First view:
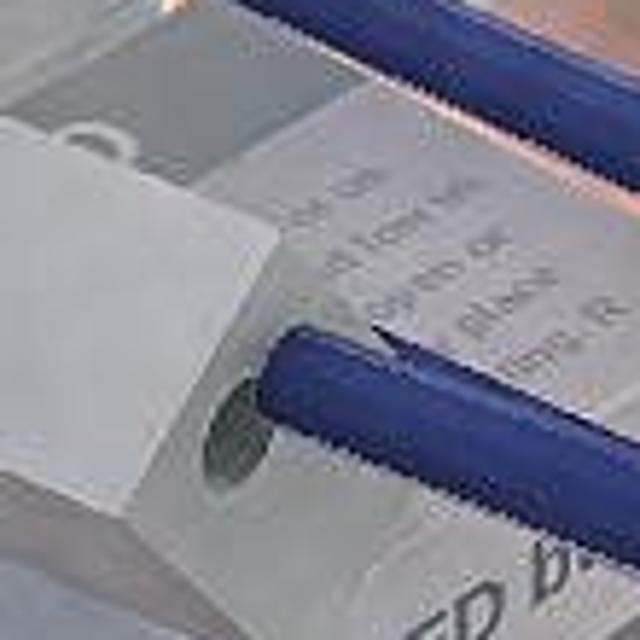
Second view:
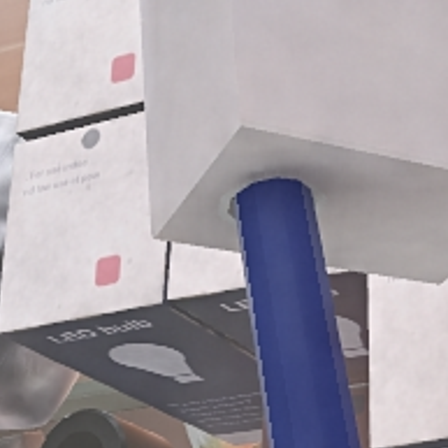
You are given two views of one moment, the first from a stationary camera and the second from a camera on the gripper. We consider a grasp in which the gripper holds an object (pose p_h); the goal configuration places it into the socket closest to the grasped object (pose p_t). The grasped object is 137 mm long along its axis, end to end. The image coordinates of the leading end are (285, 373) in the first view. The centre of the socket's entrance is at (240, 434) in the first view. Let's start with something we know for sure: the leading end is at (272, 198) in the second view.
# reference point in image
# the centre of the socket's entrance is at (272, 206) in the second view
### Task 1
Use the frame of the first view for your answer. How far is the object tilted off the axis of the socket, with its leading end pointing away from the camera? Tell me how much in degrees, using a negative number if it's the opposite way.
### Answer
-4

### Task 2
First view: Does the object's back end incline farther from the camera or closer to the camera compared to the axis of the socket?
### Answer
farther
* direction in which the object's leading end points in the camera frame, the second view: [-0.17, -0.93, 0.33]
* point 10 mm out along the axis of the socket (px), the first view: (351, 481)

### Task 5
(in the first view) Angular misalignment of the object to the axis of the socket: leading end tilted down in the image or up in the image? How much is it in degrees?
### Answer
down, 1°

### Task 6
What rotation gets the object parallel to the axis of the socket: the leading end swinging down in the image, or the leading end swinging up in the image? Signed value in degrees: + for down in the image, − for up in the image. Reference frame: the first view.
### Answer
-1
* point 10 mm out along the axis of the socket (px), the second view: (279, 292)
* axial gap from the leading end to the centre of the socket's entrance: 2.2 mm
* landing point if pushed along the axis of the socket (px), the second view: (271, 179)
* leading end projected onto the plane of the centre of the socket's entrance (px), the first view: (261, 363)
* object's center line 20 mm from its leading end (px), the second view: (303, 380)
